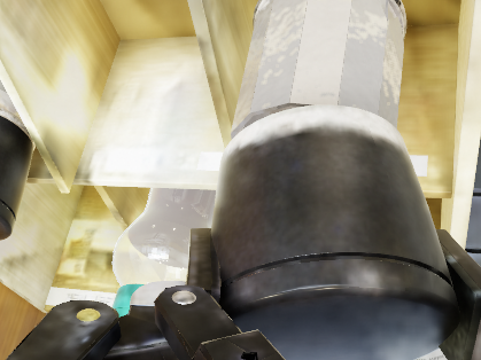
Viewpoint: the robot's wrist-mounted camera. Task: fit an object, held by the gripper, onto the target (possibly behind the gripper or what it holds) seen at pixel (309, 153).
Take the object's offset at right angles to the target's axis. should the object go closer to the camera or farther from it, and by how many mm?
farther from the camera, 13.9 mm
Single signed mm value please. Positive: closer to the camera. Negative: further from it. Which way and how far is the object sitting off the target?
13.9
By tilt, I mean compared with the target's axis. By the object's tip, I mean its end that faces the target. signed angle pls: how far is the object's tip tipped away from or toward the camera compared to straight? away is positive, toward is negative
+3°
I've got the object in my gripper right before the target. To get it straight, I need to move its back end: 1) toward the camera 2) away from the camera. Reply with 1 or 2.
2
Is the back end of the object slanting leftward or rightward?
It slants rightward.
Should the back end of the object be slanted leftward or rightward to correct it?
It should be slanted leftward.
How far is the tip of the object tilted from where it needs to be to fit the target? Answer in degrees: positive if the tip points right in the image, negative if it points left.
-11°
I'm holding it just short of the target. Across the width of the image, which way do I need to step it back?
To the left.
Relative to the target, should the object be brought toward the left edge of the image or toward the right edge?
It should be brought toward the left edge.
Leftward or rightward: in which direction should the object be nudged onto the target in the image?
Leftward
